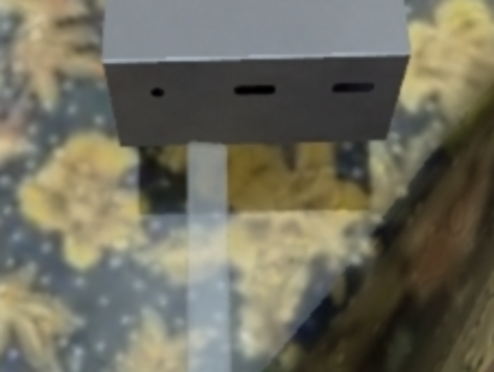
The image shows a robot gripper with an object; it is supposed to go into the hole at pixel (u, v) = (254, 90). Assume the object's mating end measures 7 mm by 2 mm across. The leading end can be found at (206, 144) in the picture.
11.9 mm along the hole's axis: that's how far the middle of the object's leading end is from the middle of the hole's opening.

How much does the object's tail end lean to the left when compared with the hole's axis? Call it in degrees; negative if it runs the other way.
0

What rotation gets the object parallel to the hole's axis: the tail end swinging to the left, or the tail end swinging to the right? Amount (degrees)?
0°

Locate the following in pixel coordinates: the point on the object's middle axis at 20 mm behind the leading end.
(208, 243)

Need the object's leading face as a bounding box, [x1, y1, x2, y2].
[187, 139, 226, 148]

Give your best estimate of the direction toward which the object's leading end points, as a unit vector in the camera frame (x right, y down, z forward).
[-0.01, -0.89, 0.45]

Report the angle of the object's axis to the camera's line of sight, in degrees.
55

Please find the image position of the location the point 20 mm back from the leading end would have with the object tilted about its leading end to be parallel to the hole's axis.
(208, 243)

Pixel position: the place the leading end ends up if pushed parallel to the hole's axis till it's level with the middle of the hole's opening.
(206, 91)
